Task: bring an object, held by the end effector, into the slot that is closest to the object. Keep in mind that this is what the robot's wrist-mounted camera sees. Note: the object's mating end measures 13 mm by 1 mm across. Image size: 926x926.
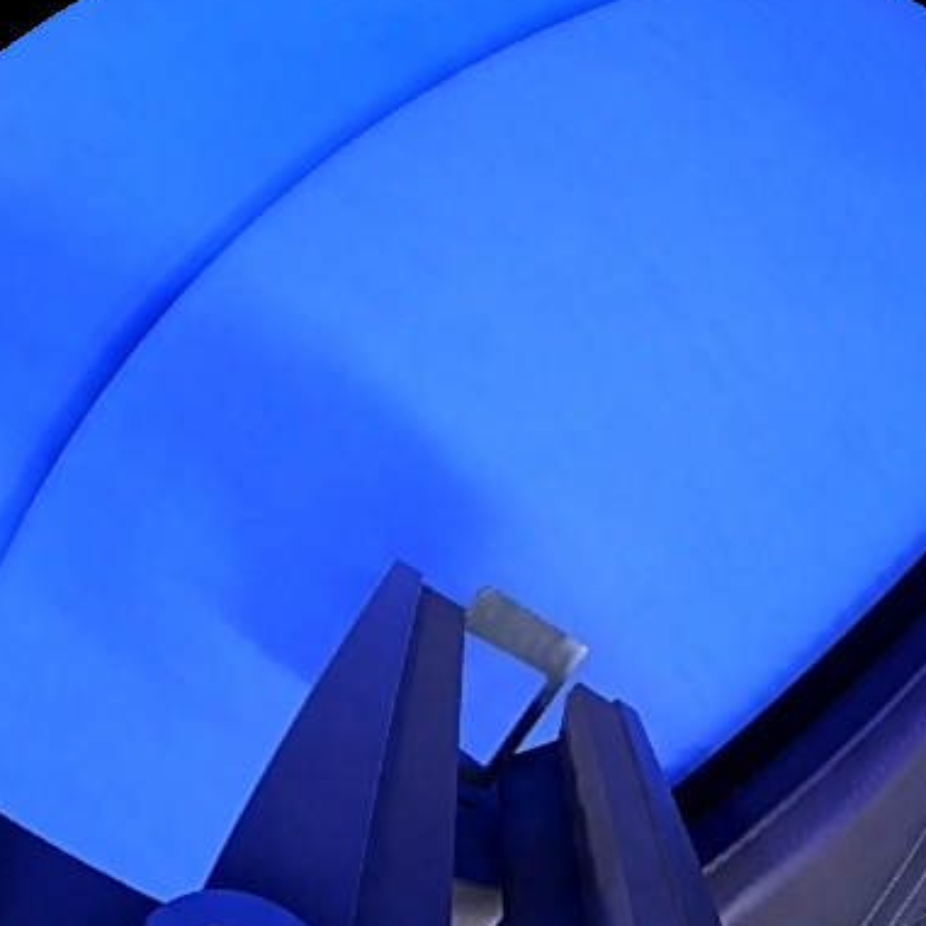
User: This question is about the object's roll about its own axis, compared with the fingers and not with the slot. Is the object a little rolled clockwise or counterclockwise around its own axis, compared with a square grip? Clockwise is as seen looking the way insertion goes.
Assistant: Counterclockwise
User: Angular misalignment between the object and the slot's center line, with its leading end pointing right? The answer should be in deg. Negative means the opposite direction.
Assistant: 0
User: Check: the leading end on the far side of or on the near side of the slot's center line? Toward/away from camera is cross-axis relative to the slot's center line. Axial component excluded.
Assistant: Far side
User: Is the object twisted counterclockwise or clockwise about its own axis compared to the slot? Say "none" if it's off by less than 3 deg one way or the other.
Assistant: Counterclockwise
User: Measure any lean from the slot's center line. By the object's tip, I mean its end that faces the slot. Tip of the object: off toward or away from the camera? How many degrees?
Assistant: Toward, 3°
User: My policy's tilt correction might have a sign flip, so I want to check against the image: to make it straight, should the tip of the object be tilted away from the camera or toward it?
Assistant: The tip should be tilted away from the camera.
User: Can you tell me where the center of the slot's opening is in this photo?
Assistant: (435, 788)
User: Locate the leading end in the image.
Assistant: (456, 779)
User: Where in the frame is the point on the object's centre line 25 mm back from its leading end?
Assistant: (545, 651)
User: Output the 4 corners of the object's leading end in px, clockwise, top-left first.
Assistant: (423, 766), (484, 787), (487, 790), (425, 770)
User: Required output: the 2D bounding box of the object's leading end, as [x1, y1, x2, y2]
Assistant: [423, 766, 487, 790]
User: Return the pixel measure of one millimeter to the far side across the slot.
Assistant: 2.7
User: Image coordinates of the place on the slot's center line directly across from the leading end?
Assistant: (442, 777)
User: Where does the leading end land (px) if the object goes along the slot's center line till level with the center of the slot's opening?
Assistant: (449, 789)
